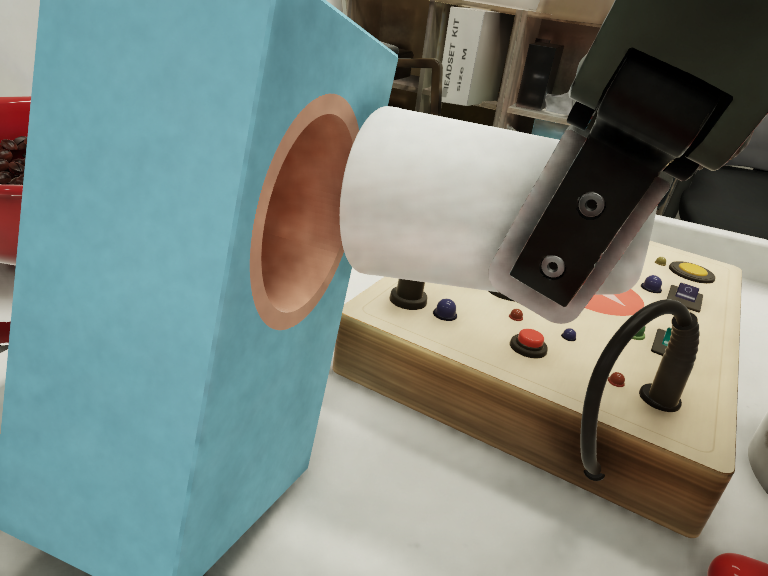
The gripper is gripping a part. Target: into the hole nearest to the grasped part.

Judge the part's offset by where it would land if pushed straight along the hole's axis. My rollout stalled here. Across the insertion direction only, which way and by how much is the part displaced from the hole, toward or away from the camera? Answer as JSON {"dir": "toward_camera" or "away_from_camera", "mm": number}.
{"dir": "away_from_camera", "mm": 24}
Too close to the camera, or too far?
Too far.
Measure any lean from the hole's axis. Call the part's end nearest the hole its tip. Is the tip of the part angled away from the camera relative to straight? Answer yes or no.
yes
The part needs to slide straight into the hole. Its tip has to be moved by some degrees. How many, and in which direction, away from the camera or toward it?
6 degrees, toward the camera.
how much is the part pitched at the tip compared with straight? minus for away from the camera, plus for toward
-6°
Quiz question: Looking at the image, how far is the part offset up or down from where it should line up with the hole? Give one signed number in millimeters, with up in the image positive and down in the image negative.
+10 mm
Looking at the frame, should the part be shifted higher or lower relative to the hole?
Lower
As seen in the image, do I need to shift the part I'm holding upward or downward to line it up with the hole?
downward
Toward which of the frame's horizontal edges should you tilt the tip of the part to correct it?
Toward the top edge
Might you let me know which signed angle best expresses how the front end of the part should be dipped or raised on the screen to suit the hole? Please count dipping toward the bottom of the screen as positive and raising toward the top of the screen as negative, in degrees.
-4°
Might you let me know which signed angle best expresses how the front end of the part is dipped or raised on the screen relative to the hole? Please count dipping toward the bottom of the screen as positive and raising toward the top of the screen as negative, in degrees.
+4°
